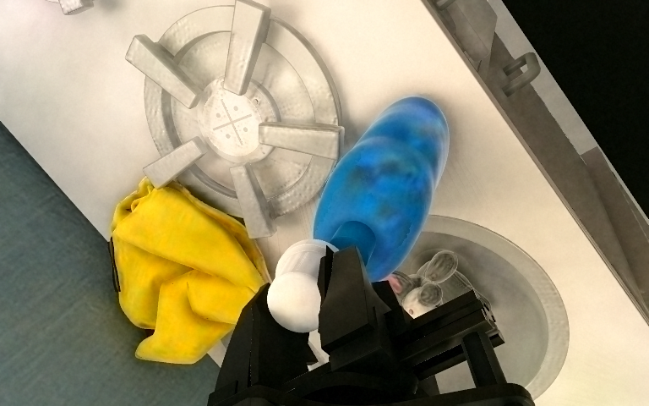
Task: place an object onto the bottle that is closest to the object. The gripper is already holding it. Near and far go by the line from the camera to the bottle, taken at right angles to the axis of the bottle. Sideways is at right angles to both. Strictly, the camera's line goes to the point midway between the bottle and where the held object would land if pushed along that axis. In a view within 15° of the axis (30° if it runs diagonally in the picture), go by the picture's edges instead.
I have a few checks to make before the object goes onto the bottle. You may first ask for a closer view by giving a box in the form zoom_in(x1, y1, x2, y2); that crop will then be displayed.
zoom_in(250, 200, 410, 360)
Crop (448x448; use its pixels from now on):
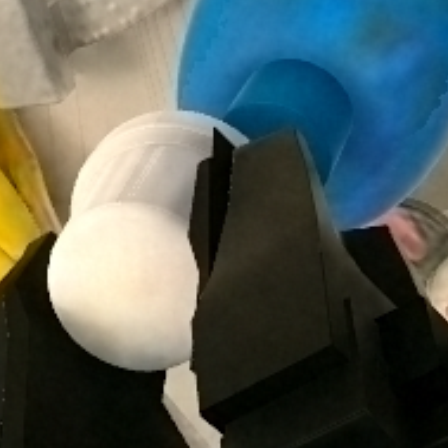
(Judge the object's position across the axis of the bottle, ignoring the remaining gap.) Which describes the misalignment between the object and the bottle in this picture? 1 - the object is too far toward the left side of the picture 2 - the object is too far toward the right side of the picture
1
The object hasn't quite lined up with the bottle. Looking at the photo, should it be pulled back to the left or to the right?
It should be pulled back to the right.
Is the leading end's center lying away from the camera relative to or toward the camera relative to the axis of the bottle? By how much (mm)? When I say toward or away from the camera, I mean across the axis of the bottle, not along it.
Away, 6.9 mm
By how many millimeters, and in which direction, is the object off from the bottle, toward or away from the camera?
6.9 mm away from the camera
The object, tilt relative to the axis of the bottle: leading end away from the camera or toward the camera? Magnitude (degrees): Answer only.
Away, 13 degrees
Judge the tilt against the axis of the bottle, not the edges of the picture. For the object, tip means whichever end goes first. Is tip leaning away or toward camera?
away
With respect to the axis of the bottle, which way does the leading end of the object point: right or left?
Left
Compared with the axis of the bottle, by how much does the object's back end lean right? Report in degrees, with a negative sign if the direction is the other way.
2
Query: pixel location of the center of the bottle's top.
(270, 156)
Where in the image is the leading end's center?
(181, 205)
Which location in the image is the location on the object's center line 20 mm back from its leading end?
(142, 276)
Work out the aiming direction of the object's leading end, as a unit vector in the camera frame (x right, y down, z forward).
[0.20, -0.25, 0.95]
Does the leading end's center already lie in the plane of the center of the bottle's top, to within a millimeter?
No
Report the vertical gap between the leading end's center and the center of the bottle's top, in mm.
9.2 mm
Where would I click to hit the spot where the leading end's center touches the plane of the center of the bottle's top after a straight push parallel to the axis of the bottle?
(206, 167)
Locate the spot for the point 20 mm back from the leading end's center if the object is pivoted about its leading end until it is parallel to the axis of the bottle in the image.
(119, 302)
